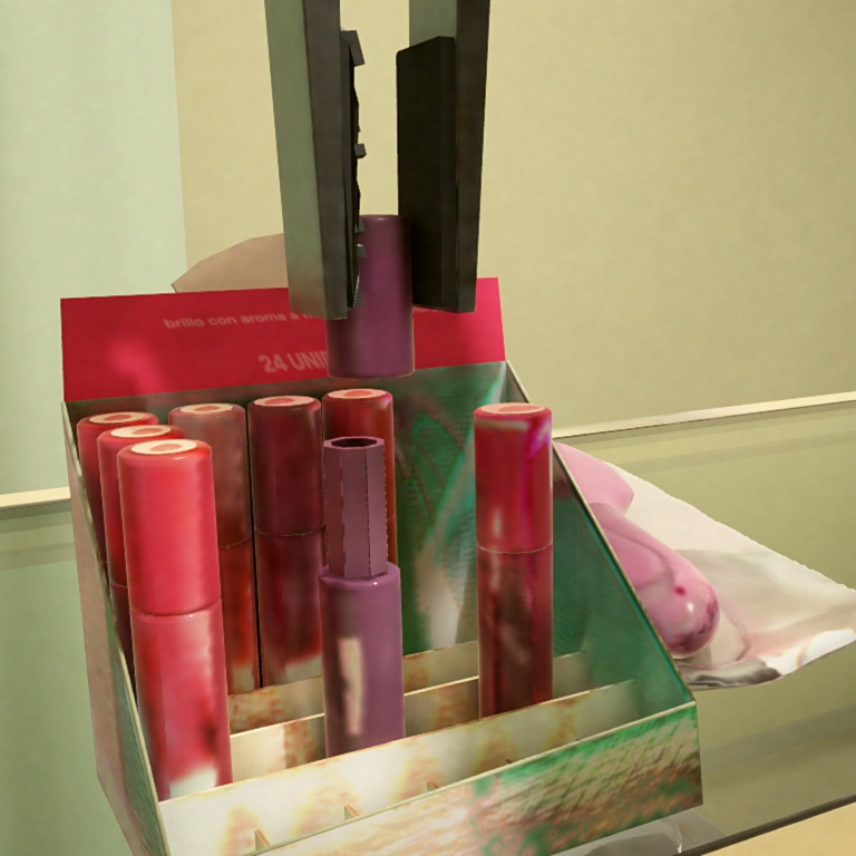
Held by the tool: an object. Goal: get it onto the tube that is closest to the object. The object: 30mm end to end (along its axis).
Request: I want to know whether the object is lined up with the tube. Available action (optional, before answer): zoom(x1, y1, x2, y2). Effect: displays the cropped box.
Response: zoom(200, 170, 560, 530)
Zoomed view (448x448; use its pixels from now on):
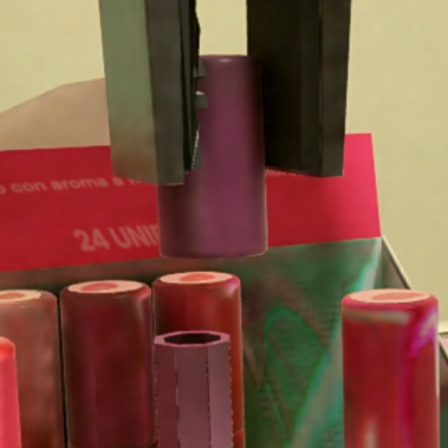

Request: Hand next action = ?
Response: Tilt the object's top 2.5° toward the camera, pivoting on its leading end. Move the object 3.9 mm left and 4.7 mm away from the camera. Then push it straight on.
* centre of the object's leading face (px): [213, 254]
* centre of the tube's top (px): [192, 338]
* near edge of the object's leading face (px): [214, 259]
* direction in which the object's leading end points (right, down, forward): [0.03, 0.99, 0.14]

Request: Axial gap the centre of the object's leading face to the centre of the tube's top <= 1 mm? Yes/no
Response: no
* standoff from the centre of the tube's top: 14.2 mm
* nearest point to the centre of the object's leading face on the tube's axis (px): [188, 251]
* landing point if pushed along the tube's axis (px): [216, 343]
